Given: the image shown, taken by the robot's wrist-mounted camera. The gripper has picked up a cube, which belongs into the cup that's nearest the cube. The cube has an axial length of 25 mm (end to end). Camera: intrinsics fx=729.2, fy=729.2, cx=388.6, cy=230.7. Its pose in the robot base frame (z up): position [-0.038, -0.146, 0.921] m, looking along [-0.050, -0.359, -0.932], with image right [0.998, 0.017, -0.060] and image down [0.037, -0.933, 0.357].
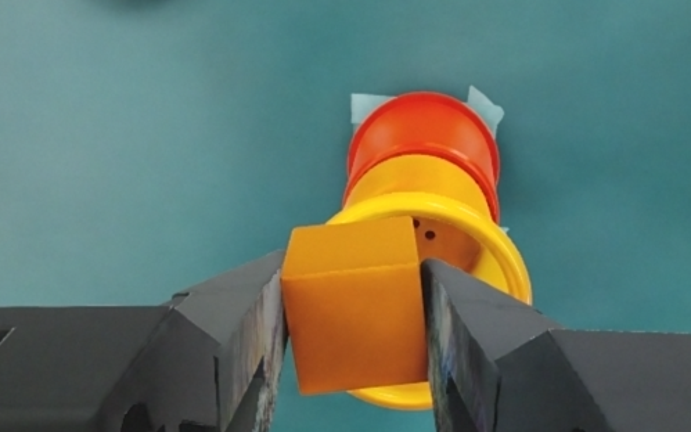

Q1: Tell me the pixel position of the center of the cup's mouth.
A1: (410, 312)

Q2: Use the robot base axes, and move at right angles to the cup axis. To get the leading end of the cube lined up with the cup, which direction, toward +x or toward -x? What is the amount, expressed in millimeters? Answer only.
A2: +x, 10.6 mm

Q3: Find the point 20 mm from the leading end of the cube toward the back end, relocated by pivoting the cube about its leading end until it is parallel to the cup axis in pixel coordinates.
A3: (348, 319)

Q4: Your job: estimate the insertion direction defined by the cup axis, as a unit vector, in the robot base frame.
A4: [0.00, 0.00, -1.00]

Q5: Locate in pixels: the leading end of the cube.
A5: (359, 274)

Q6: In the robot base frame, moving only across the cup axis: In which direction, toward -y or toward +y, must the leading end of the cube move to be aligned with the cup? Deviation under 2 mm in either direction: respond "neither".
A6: -y

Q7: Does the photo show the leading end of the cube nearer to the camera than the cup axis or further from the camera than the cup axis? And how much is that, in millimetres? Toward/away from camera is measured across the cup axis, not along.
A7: nearer, 18.0 mm

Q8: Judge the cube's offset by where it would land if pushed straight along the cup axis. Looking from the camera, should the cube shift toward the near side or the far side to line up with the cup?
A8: Far side

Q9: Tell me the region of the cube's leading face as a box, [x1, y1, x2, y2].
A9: [292, 214, 422, 332]

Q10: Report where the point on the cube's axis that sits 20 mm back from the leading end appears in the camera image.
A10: (357, 319)

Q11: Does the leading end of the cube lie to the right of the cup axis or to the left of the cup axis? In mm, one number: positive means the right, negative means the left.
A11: -12.7

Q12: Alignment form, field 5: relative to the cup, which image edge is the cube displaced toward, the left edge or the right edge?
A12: Left edge

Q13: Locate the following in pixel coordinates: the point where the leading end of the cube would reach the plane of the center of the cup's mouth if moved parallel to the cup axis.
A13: (368, 237)

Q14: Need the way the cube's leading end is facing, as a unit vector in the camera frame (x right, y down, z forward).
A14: [-0.02, -0.36, 0.93]

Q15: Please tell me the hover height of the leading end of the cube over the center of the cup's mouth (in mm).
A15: 21.4 mm

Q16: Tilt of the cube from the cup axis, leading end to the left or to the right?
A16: left

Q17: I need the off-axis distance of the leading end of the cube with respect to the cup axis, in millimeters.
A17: 22.0 mm
